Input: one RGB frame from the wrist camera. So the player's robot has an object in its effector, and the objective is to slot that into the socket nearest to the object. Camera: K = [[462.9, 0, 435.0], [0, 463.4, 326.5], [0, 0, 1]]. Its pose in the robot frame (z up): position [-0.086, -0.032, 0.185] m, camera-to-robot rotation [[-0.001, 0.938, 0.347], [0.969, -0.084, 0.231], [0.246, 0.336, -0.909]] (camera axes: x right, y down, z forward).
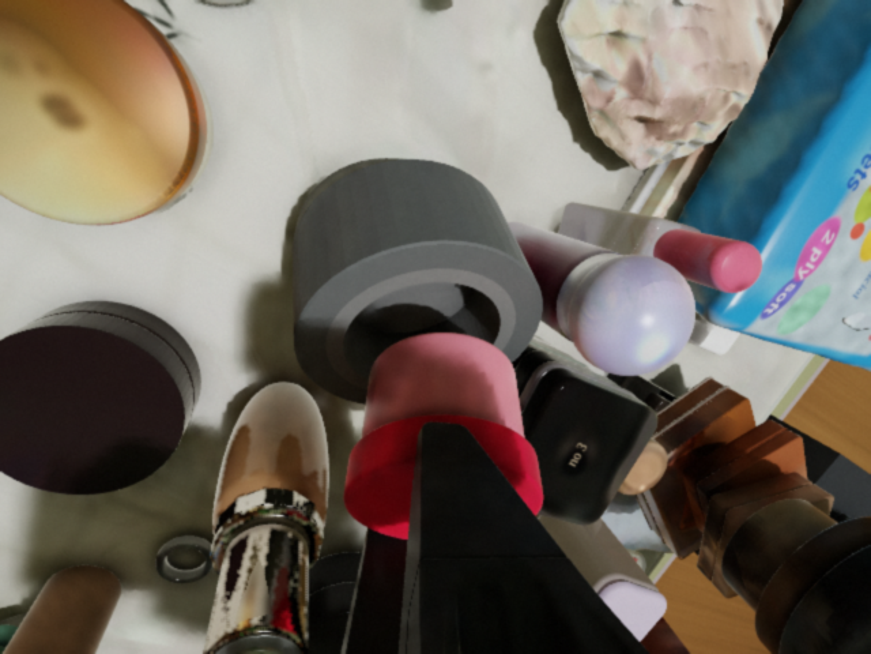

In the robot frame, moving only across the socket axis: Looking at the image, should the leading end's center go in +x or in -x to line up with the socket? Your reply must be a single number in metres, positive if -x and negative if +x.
0.0090
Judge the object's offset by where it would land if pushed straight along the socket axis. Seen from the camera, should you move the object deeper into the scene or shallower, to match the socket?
Shallower
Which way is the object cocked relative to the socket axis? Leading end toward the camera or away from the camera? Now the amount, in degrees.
Away, 6 degrees
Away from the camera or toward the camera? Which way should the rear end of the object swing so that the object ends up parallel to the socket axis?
Away
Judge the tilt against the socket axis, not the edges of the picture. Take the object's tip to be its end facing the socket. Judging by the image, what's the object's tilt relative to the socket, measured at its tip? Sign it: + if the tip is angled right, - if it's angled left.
11°
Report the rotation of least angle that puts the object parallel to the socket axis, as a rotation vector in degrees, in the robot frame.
[-11, 3, 6]
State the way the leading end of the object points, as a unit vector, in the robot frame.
[-0.43, 0.23, -0.87]
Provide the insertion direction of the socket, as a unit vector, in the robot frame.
[-0.49, 0.01, -0.87]
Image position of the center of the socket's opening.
(423, 340)
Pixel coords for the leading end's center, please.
(442, 380)
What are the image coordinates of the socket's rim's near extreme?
(409, 286)
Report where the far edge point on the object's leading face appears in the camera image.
(450, 420)
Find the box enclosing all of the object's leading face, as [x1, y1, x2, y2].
[370, 330, 514, 420]
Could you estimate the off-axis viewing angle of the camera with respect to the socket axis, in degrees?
52 degrees
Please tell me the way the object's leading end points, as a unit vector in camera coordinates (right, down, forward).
[0.01, -0.72, 0.70]
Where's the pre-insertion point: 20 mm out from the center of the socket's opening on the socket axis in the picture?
(436, 390)
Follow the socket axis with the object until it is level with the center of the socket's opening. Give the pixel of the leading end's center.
(436, 357)
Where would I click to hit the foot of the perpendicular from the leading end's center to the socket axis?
(429, 363)
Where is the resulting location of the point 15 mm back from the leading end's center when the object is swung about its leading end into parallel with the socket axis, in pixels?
(452, 418)
